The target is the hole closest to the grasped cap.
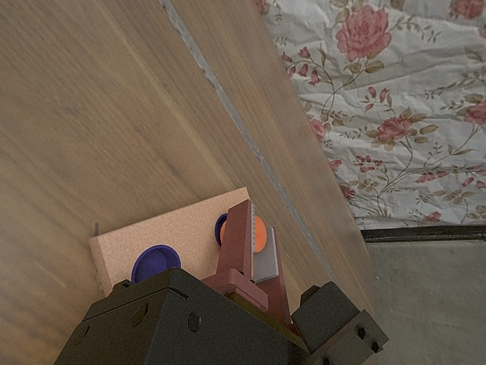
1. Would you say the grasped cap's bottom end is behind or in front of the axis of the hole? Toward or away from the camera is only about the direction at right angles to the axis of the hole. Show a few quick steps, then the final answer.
Leading end at (232, 236), hole at (228, 231)
Gap along the axis ≈ 11.0 mm
Pushed straight in, it lands at (223, 236)
Its miss has a component of 5.7 px toward the viewer
Scale that way ≈ 0.84 px/mm
Offset = 5.7 / 0.84 = 6.8 mm
So: in front
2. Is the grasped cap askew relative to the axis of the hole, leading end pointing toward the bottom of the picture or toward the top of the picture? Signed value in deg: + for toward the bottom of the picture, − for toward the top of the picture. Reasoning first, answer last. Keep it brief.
Leading end at (232, 236)
20 mm back along its center line: (251, 233)
If it were straight, that would be at (251, 234)
The difference has a component of 0.6 px toward the top of the picture
At about 1.39 px/mm, that's 0.6 / 1.39 = 0.4 mm
Its back end leans asin(0.4 / 20) = 1° that way, so its leading end points toward the bottom of the picture
So: 1
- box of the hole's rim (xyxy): [216, 215, 239, 248]
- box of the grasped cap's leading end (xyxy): [220, 219, 243, 253]
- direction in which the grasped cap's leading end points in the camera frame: [-0.76, 0.25, 0.60]
